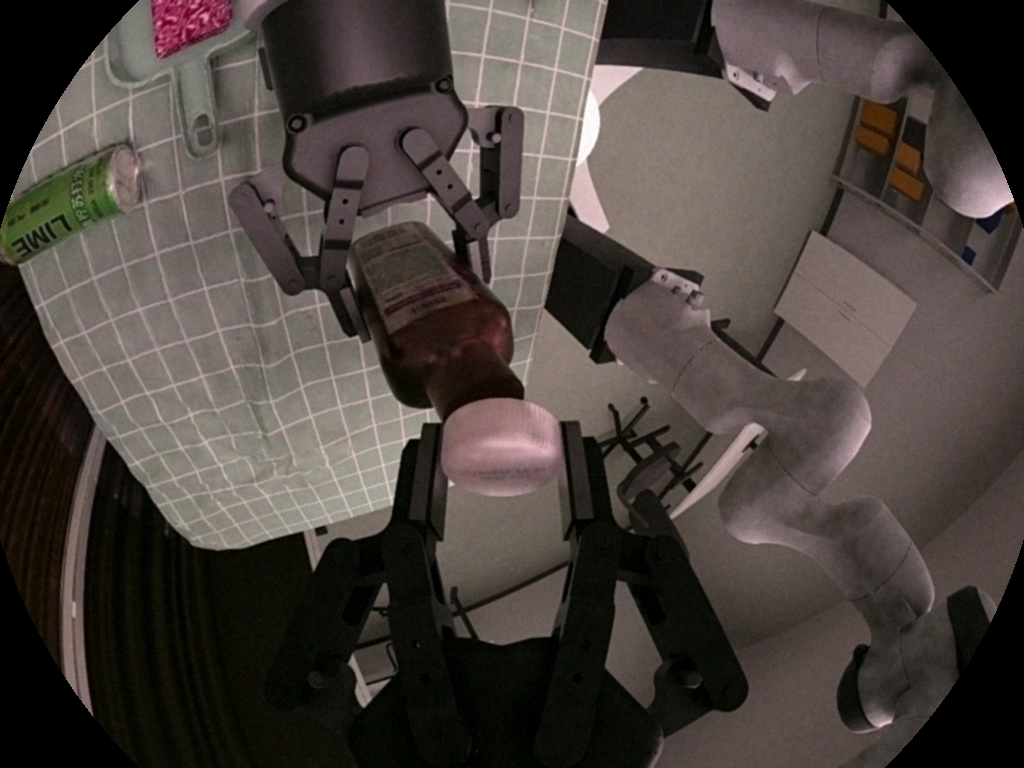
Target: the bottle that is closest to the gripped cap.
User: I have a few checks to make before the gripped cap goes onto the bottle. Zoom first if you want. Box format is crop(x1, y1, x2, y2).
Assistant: crop(360, 350, 550, 540)
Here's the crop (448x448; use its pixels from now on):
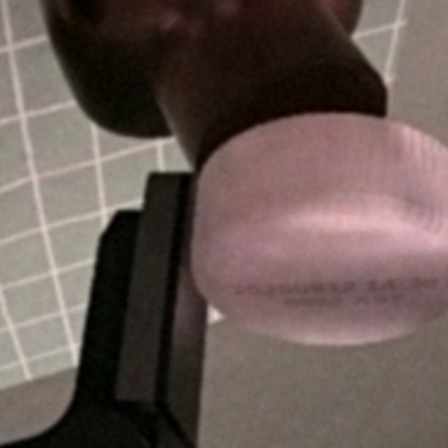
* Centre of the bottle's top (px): (295, 140)
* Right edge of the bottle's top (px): (385, 83)
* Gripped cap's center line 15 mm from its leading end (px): (333, 284)
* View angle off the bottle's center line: 53.2 deg
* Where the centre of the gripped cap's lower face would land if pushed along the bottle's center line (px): (296, 138)
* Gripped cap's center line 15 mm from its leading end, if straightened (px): (381, 271)

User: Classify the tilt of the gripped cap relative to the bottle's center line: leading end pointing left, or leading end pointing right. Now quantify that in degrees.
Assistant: Right, 26.5 deg

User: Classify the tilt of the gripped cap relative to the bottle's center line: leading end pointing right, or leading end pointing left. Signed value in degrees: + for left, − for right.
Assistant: -26.5
